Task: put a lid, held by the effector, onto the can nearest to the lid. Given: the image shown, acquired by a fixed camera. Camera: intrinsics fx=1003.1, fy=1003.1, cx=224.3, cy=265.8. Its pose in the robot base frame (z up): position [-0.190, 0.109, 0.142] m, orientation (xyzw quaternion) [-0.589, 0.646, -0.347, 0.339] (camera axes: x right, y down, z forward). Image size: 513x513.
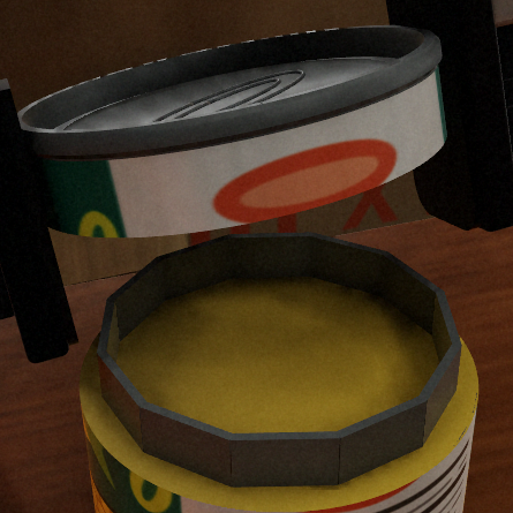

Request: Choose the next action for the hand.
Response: Swing the lid's tail end 10° right and 12° closer to the camera, pivoting on its lower end. Shift the lid 6 mm right and 11 mm closer to the camera. Then push it straight on.
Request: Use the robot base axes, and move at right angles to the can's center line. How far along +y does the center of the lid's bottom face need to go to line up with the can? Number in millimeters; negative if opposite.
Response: -4
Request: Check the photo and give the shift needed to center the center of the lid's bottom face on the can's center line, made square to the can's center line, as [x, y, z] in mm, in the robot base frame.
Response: [-11.8, -4.4, 0.0]
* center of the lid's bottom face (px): [238, 164]
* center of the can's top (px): [276, 320]
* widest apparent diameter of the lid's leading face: 417 px
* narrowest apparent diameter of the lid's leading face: 100 px
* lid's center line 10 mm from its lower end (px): [226, 100]
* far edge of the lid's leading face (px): [247, 121]
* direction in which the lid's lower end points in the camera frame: [0.19, 0.92, 0.33]
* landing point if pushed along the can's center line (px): [241, 281]
